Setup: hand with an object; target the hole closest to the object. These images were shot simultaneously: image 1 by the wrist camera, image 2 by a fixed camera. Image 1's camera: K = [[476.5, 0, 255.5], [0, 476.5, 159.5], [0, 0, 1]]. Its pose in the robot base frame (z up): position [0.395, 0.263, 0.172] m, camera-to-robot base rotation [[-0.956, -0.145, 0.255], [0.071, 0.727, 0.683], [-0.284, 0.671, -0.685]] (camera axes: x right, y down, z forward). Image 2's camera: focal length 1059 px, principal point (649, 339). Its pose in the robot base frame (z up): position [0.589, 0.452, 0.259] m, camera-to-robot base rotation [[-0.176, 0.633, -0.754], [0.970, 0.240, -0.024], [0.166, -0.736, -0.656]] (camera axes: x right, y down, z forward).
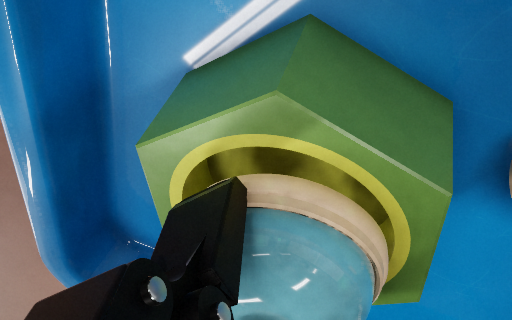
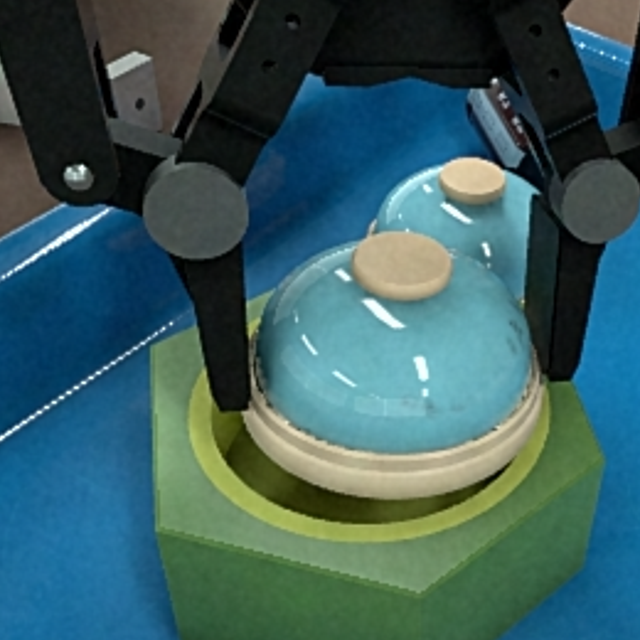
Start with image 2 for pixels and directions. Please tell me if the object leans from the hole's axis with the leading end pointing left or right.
Left
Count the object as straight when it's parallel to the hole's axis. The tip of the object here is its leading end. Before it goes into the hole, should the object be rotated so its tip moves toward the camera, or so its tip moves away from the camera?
It should be rotated so its tip moves away from the camera.
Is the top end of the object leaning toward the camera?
No
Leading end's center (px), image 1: (284, 242)
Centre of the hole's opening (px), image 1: (282, 228)
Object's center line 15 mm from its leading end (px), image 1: (275, 281)
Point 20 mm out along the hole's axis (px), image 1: (266, 279)
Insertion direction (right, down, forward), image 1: [0.28, -0.67, 0.68]
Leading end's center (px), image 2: (395, 395)
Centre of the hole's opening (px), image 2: (376, 400)
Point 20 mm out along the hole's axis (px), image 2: (376, 337)
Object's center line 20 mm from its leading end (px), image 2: (398, 327)
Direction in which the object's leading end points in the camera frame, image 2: [-0.19, 0.78, 0.60]
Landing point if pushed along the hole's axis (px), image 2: (395, 402)
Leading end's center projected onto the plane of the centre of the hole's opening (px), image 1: (285, 236)
